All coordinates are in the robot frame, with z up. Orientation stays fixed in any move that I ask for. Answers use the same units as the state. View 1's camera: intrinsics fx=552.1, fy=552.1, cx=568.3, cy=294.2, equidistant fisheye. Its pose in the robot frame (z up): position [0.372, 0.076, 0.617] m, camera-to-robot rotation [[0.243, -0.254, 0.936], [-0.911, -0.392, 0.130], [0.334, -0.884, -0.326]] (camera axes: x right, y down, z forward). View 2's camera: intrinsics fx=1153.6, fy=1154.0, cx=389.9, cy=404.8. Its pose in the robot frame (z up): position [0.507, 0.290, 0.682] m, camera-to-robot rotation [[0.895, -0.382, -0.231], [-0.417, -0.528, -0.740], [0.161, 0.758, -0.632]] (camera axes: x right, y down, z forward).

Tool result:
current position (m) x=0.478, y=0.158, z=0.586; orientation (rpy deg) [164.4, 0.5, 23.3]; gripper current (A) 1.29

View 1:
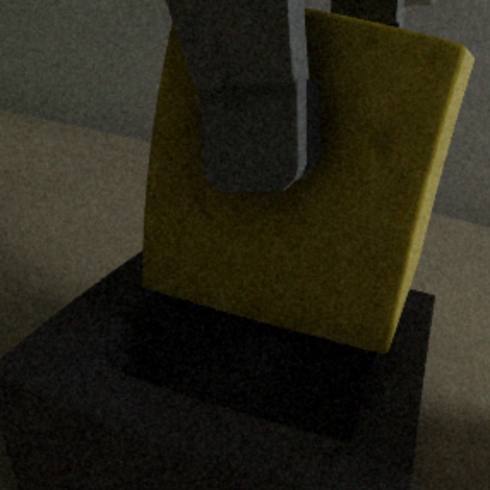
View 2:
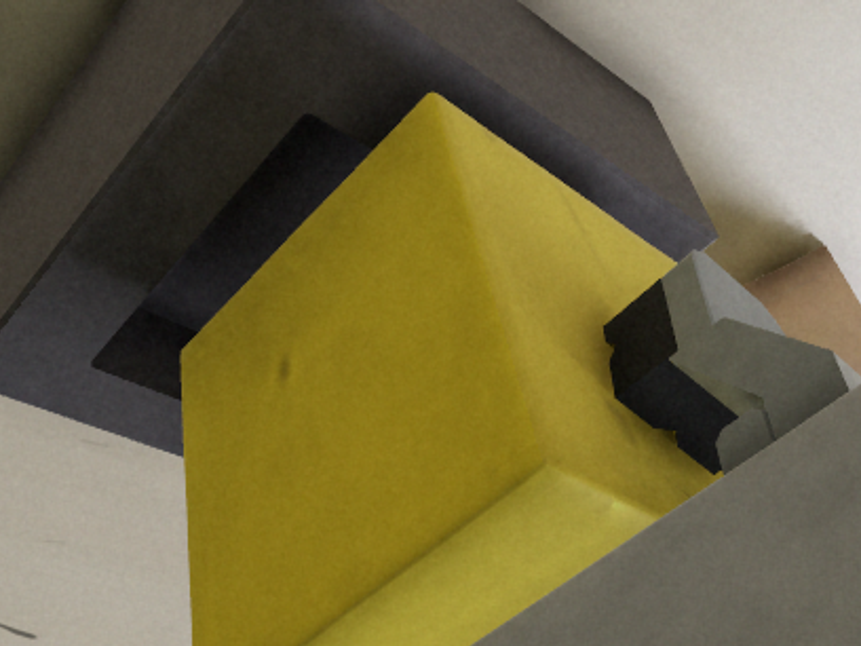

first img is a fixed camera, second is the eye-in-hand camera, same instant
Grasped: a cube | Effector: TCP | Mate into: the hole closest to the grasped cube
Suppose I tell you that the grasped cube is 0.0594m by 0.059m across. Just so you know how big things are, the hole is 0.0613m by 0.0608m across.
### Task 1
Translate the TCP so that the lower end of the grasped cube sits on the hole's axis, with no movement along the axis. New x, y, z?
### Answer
x=0.461, y=0.156, z=0.586
